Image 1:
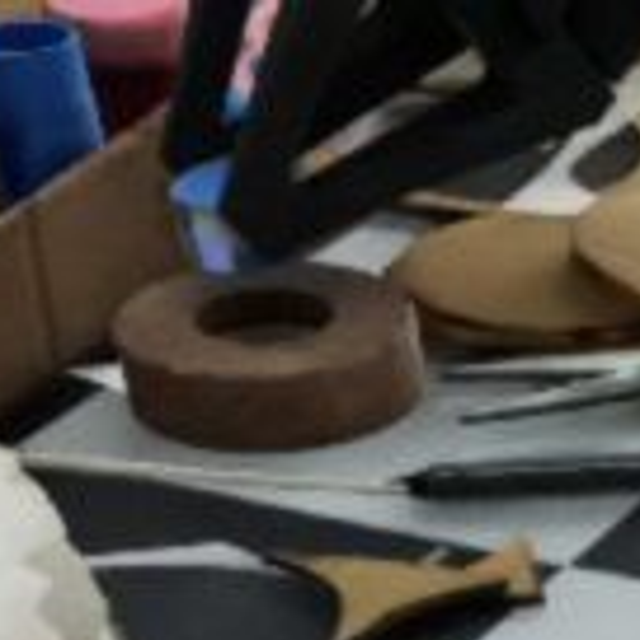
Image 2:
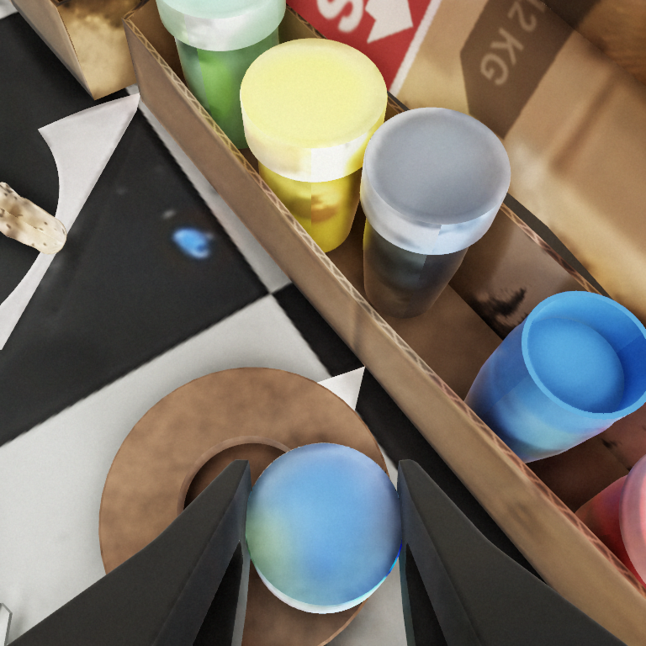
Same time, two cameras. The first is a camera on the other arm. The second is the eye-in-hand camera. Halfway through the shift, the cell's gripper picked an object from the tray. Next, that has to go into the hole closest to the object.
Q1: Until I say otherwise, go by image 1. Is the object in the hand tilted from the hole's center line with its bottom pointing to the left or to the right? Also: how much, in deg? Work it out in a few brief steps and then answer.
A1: Bottom at (254, 242)
10 mm back along its center line: (239, 190)
If it were straight, that would be at (244, 189)
The difference has a component of 4.9 px to the left
At about 4.94 px/mm, that's 4.9 / 4.94 = 1.0 mm
Its upper end leans asin(1.0 / 10) = 6° that way, so its bottom points to the right
Answer: right, 6°

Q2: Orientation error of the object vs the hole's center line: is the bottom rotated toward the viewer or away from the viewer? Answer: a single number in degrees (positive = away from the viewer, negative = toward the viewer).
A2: 2

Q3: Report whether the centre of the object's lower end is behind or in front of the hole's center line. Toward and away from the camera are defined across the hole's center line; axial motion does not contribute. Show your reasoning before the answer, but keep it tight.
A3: Bottom at (254, 242), hole at (264, 315)
Gap along the axis ≈ 8.1 mm
Pushed straight in, it lands at (262, 284)
Its miss has a component of 31.4 px away from the viewer
Scale that way ≈ 1.86 px/mm
Offset = 31.4 / 1.86 = 16.9 mm
Answer: behind
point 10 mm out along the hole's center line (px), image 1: (254, 263)
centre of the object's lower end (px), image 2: (322, 532)
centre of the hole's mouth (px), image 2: (247, 504)
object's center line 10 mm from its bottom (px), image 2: (324, 521)
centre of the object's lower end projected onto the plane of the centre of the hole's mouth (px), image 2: (321, 536)

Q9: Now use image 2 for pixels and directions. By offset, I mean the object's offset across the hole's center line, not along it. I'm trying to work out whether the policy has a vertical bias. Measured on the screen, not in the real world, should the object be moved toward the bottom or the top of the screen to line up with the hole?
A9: Top

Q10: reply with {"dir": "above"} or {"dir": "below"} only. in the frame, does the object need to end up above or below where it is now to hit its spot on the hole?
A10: {"dir": "above"}

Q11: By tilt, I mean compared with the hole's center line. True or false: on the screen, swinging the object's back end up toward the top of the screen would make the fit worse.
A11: True

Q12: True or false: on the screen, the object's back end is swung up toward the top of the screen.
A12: True
